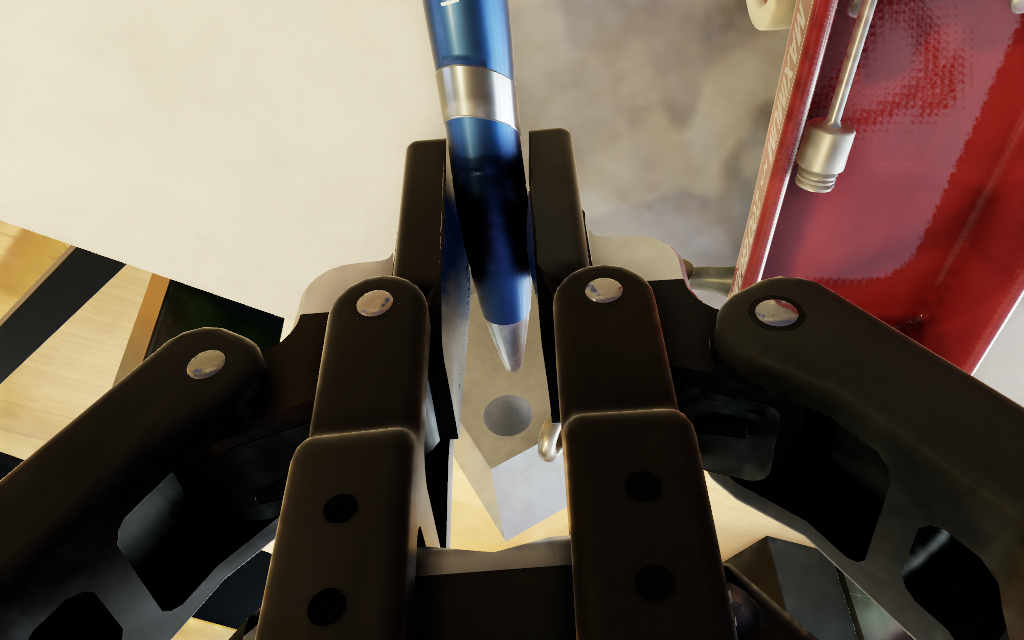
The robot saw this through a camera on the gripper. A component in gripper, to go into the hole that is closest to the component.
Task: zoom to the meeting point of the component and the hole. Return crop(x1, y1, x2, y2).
crop(300, 180, 630, 510)
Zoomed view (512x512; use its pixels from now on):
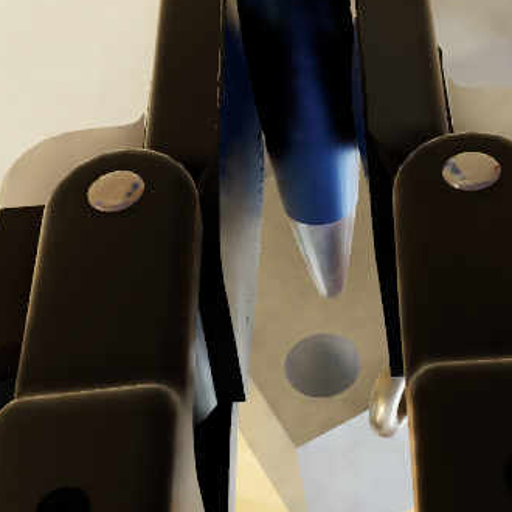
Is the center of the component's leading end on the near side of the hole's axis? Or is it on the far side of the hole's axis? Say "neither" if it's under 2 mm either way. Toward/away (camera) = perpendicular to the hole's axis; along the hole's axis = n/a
Near side
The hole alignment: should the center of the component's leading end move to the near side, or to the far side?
Far side
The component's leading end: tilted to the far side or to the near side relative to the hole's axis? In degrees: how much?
6 degrees to the near side
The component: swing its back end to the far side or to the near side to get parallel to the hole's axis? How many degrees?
6 degrees to the near side
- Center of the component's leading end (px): [331, 291]
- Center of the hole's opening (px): [322, 364]
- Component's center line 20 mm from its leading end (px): [315, 166]
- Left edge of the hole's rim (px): [284, 370]
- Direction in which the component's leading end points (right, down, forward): [0.09, 0.72, 0.69]
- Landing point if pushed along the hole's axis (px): [344, 384]
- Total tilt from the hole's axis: 6 degrees
